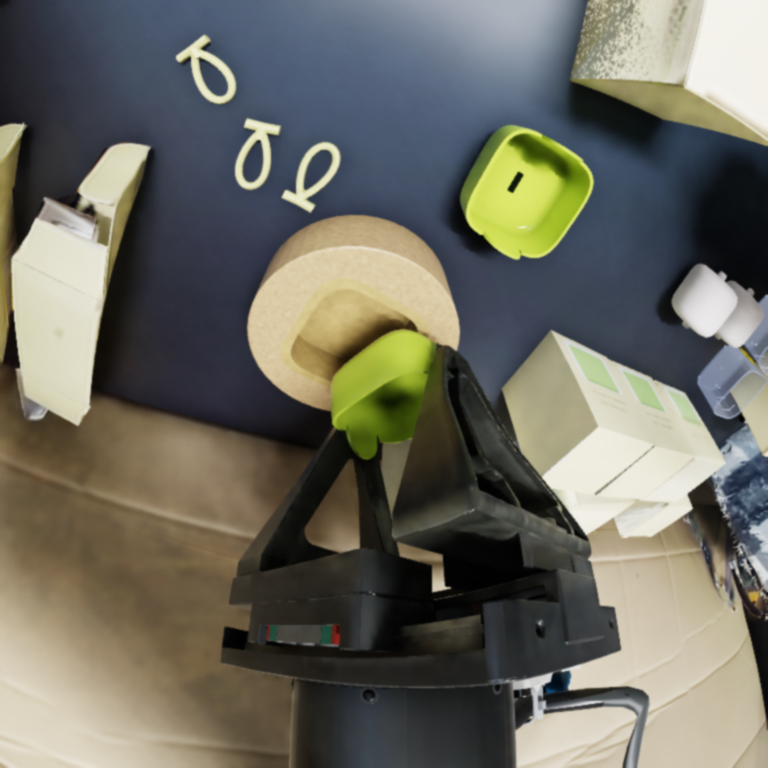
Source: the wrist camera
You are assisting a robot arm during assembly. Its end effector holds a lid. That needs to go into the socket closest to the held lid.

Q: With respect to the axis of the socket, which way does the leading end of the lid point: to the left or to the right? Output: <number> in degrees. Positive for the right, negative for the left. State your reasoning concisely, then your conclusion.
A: Leading end at [393, 366]
30 mm back along its center line: [407, 433]
If it were straight, that would be at [397, 425]
The difference has a component of 11.0 px to the right
At about 2.85 px/mm, that's 11.0 / 2.85 = 3.9 mm
Its back end leans asin(3.9 / 30) = 7° that way, so its leading end points to the left
=> -7
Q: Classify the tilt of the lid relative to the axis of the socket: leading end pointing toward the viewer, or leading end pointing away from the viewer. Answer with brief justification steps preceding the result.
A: If it were straight, the lid would be seen about 43° from end-on
It's seen about 55° from end-on
Its back end leans 55 - 43 = 12° away from the viewer, so its leading end points toward the viewer
=> Toward
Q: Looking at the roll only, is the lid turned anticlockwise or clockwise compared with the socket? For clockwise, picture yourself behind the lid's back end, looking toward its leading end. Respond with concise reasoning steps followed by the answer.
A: Across its leading end, its midline runs from [359, 389] to [432, 339]
Matched to the socket, that would run from [366, 392] to [425, 335]
So it's rolled about 11° clockwise
=> Clockwise
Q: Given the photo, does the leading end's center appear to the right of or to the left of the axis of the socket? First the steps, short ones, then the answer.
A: Leading end at [393, 366], socket at [352, 344]
Gap along the axis ≈ 11.4 mm
Pushed straight in, it lands at [392, 347]
Its miss has a component of 39.6 px to the right
Scale that way ≈ 2.4 px/mm
Offset = 39.6 / 2.4 = 16.5 mm
=> Right
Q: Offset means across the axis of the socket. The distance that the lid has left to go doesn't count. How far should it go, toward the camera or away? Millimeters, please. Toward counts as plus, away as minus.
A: +1.7 mm
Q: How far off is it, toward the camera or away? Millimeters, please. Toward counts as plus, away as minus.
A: -1.7 mm
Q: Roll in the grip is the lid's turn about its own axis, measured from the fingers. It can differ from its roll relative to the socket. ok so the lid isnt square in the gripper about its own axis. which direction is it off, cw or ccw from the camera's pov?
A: cw
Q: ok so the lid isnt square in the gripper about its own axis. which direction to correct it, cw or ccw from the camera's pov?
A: ccw
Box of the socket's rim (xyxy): [290, 288, 417, 390]
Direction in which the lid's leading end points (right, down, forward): [-0.15, -0.82, 0.55]
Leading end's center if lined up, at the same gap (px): [351, 363]
